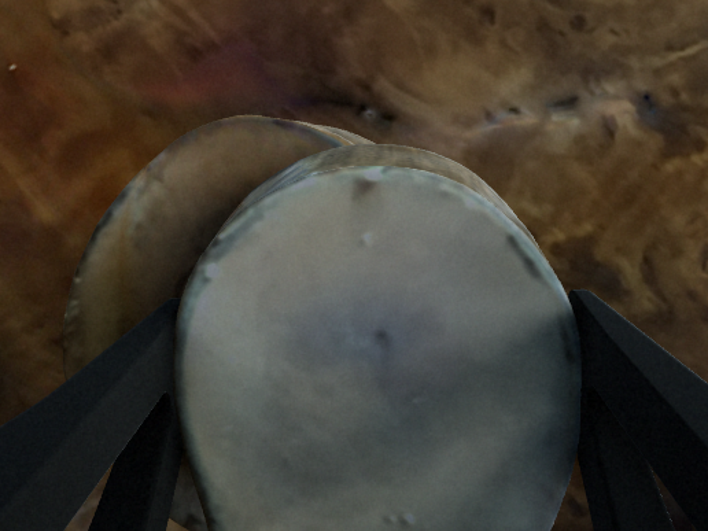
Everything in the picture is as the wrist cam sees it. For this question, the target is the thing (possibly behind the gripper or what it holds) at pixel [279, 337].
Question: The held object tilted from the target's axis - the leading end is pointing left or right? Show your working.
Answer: Leading end at (365, 356)
10 mm back along its center line: (363, 378)
If it were straight, that would be at (369, 377)
The difference has a component of 5.7 px left
At about 6.13 px/mm, that's 5.7 / 6.13 = 0.9 mm
Its rear end leans asin(0.9 / 10) = 5° that way, so its leading end points right
=> right

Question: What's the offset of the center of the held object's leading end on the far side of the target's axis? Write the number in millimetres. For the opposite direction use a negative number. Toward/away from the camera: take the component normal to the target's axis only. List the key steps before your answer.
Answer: Leading end at (365, 356), target at (279, 337)
Gap along the axis ≈ 3.9 mm
Pushed straight on, it lands at (364, 349)
Its miss has a component of 12.8 px away from the camera
Scale that way ≈ 5.46 px/mm
Offset = 12.8 / 5.46 = 2.3 mm
=> 2.3

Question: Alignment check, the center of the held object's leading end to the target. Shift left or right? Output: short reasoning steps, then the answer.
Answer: Leading end at (365, 356), target at (279, 337)
Gap along the axis ≈ 3.9 mm
Pushed straight on, it lands at (364, 349)
Its miss has a component of 85.3 px right
Scale that way ≈ 5.49 px/mm
Offset = 85.3 / 5.49 = 15.5 mm
=> left

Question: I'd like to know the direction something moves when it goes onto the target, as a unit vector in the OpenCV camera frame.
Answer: [-0.06, -0.01, 1.00]

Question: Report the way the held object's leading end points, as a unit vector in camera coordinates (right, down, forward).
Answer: [0.03, -0.04, 1.00]

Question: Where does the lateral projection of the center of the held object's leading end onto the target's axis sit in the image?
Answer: (277, 344)
